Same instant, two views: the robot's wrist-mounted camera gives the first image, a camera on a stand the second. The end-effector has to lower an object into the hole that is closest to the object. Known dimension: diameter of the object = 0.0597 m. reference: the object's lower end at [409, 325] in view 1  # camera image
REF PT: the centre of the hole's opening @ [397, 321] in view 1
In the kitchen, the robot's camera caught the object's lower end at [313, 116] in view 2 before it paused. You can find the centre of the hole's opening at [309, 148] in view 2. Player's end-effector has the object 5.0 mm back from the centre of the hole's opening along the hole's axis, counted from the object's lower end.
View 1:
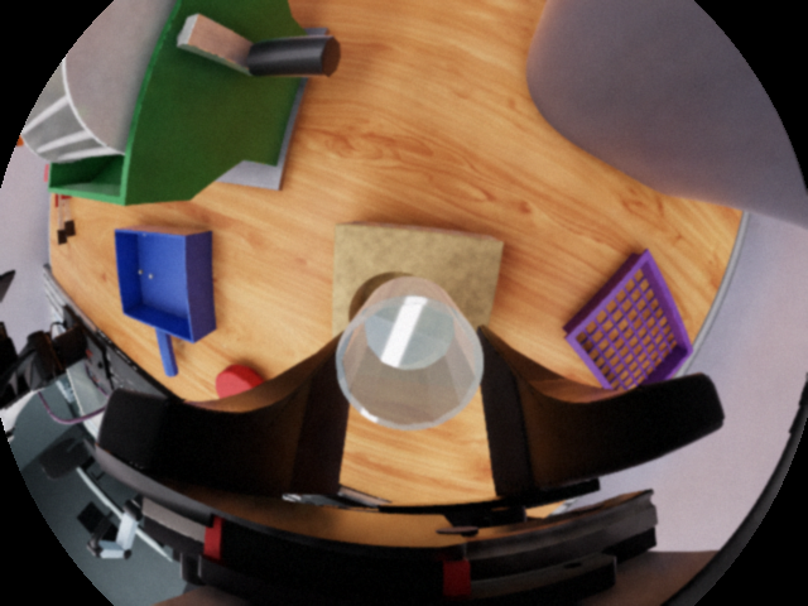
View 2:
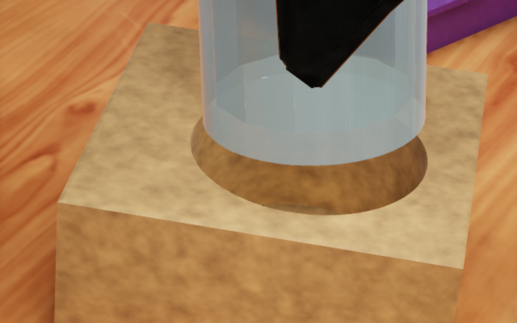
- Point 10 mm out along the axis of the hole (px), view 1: [394, 327]
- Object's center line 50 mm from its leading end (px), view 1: [409, 355]
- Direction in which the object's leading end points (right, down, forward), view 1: [0.02, -0.20, 0.98]
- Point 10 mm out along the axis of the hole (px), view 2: [312, 116]
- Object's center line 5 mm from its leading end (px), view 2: [313, 99]
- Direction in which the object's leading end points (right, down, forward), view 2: [0.03, 0.90, 0.44]
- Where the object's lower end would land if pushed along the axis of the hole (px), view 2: [312, 132]
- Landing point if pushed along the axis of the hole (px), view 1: [410, 322]

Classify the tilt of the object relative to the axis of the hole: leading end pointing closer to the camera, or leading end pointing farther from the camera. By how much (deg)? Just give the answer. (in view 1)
Farther, 8 degrees

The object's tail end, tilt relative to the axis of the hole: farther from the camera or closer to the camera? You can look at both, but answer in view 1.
Closer

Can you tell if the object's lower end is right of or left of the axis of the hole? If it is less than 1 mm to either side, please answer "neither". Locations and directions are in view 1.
Right

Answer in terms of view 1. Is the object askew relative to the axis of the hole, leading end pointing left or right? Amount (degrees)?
Left, 3 degrees

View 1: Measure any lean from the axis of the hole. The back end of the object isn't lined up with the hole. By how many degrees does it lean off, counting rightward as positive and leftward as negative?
+3°
